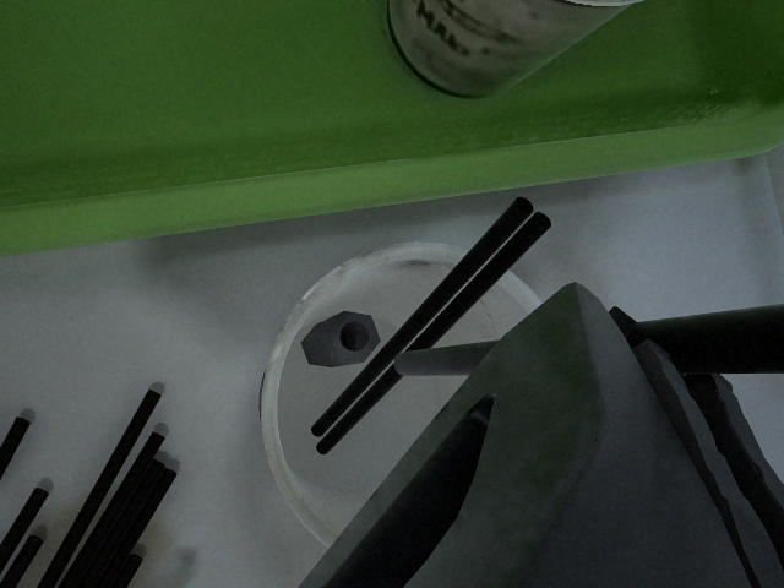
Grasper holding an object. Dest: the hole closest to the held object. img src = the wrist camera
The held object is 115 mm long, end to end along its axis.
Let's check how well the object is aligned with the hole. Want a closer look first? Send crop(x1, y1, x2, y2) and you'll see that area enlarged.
crop(270, 260, 460, 450)
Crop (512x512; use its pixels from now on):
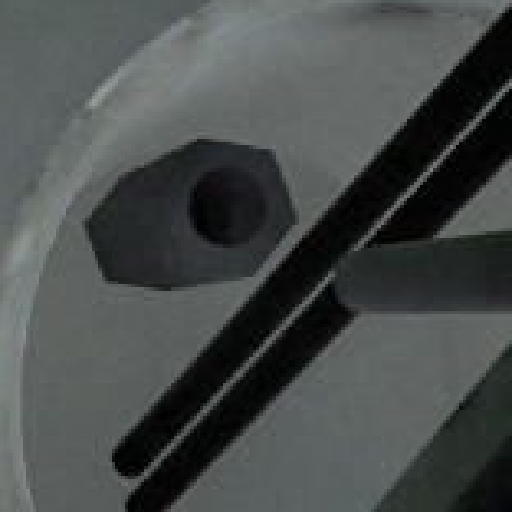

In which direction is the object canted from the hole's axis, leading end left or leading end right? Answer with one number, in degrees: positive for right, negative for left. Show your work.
Leading end at (364, 281)
20 mm back along its center line: (449, 275)
If it were straight, that would be at (457, 269)
The difference has a component of 8.2 px left
At about 16.68 px/mm, that's 8.2 / 16.68 = 0.5 mm
Its tail end leans asin(0.5 / 20) = 1° that way, so its leading end points right
=> 1

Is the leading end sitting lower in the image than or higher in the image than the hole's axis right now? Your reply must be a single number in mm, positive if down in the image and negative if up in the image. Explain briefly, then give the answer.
Leading end at (364, 281), hole at (228, 206)
Gap along the axis ≈ 59.9 mm
Pushed straight in, it lands at (191, 302)
Its miss has a component of 95.5 px down in the image
Scale that way ≈ 10.81 px/mm
Offset = 95.5 / 10.81 = 8.8 mm
=> 8.8

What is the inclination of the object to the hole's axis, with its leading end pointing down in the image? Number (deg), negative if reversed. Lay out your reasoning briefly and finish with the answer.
Leading end at (364, 281)
20 mm back along its center line: (449, 275)
If it were straight, that would be at (457, 269)
The difference has a component of 5.7 px down in the image
At about 17.65 px/mm, that's 5.7 / 17.65 = 0.3 mm
Its tail end leans asin(0.3 / 20) = 1° that way, so its leading end points up in the image
=> -1
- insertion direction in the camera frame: [-0.25, 0.12, 0.96]
